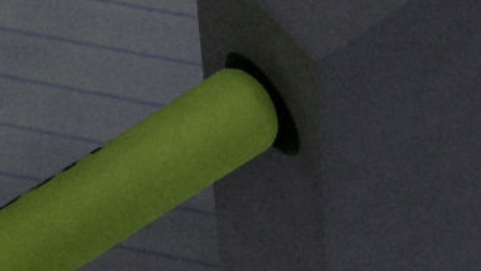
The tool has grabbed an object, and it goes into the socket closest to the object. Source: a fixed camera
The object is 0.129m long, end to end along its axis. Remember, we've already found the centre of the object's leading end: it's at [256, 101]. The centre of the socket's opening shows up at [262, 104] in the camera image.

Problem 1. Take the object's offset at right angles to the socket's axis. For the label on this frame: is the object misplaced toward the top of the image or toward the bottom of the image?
Top
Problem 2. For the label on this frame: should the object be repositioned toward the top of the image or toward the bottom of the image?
Bottom
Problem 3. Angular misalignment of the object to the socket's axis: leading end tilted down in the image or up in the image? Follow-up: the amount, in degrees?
1 degree down
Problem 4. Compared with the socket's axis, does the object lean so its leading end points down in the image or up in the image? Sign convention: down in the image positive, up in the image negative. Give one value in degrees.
1
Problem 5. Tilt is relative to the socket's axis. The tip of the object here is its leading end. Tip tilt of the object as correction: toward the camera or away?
As correction, the tip should be tilted 8° toward the camera.
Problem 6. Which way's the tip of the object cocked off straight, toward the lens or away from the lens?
Away
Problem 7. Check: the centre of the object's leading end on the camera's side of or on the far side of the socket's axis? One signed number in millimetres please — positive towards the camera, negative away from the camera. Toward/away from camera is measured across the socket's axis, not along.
5.6
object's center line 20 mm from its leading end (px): [127, 182]
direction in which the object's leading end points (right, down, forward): [0.76, -0.46, 0.46]
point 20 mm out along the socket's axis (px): [129, 191]
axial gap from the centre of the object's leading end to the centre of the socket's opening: 2.4 mm
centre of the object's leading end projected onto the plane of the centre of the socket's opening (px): [272, 91]
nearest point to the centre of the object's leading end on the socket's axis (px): [246, 114]
